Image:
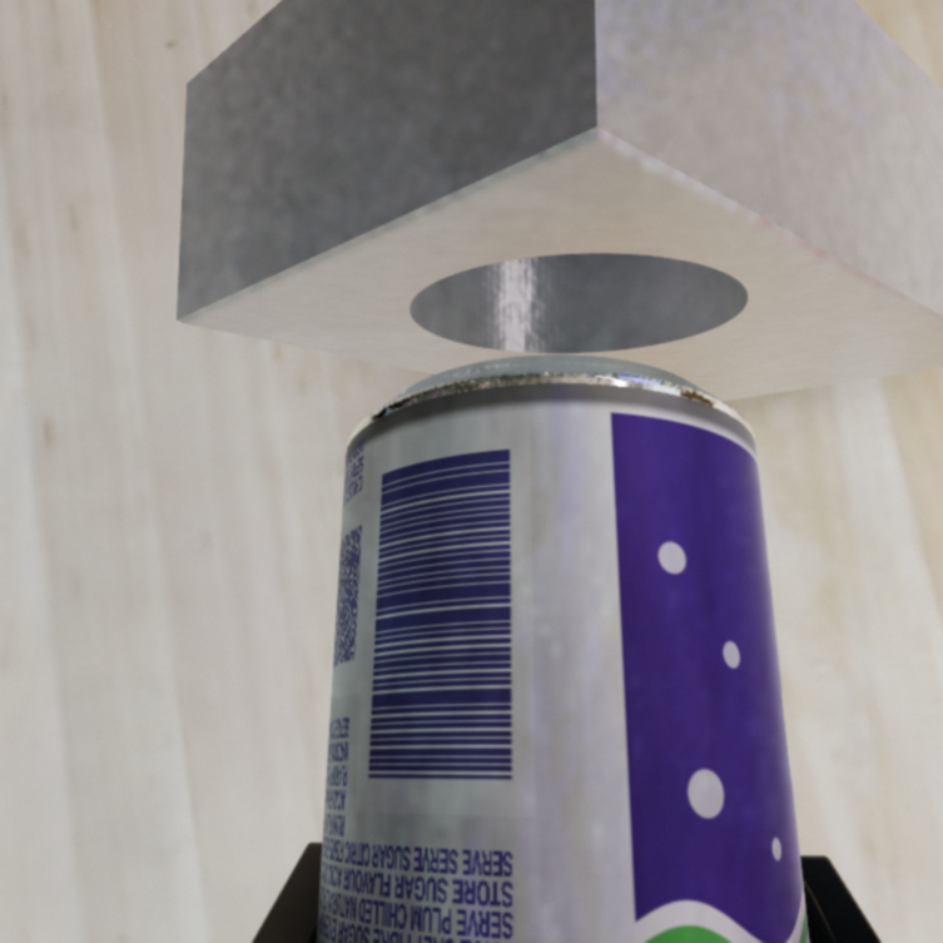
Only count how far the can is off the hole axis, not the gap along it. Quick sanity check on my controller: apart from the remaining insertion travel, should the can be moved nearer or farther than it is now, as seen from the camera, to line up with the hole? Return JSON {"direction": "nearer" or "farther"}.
{"direction": "farther"}
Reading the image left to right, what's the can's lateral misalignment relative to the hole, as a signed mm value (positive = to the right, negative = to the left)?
-4.3 mm
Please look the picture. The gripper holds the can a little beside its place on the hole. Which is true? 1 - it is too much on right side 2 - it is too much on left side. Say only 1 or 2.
2
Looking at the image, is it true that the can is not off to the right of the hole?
Yes
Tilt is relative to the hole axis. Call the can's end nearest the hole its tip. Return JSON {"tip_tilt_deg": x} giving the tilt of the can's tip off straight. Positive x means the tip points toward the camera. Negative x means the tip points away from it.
{"tip_tilt_deg": -12}
